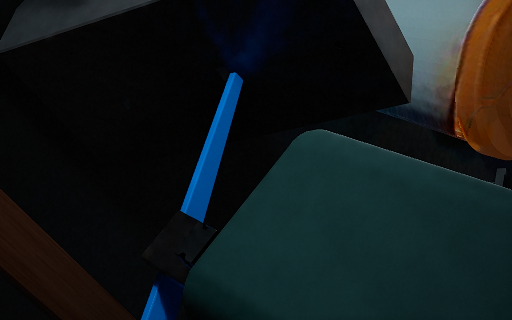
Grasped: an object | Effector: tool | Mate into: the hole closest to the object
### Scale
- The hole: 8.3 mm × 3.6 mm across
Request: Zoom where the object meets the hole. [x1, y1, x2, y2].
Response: [200, 30, 310, 140]
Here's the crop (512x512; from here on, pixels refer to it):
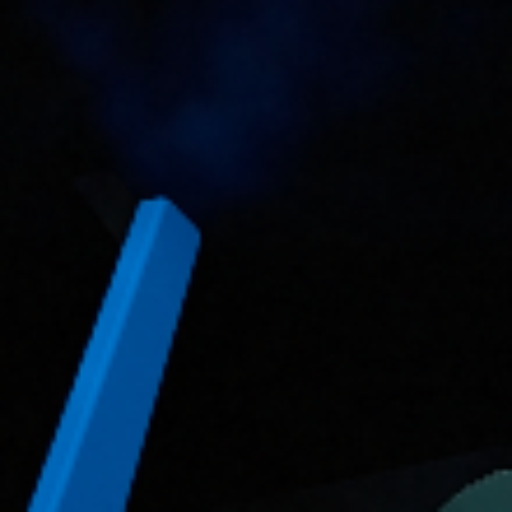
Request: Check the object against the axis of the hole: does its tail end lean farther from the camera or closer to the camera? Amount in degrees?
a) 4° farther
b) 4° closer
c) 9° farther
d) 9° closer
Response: a
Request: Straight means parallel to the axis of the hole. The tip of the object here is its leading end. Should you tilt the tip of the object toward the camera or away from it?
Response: away
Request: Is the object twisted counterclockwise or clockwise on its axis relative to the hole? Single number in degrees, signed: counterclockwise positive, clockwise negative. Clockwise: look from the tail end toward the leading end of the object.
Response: -3
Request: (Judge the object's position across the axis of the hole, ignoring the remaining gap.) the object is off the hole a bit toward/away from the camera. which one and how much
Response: toward, 3 mm
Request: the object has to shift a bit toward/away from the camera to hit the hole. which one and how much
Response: away, 3 mm
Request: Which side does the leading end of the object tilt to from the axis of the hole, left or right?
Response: Right
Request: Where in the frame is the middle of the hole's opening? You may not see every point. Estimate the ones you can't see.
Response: (118, 210)
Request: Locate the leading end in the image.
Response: (173, 213)
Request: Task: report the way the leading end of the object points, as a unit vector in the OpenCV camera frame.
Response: [0.23, -0.80, 0.55]
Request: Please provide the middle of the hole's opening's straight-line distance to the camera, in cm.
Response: 29.7 cm
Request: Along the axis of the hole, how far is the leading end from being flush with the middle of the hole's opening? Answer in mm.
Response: 2 mm
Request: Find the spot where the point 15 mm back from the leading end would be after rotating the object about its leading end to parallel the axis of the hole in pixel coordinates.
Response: (136, 360)
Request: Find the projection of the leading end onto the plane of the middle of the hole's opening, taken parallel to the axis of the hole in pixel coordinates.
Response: (176, 198)
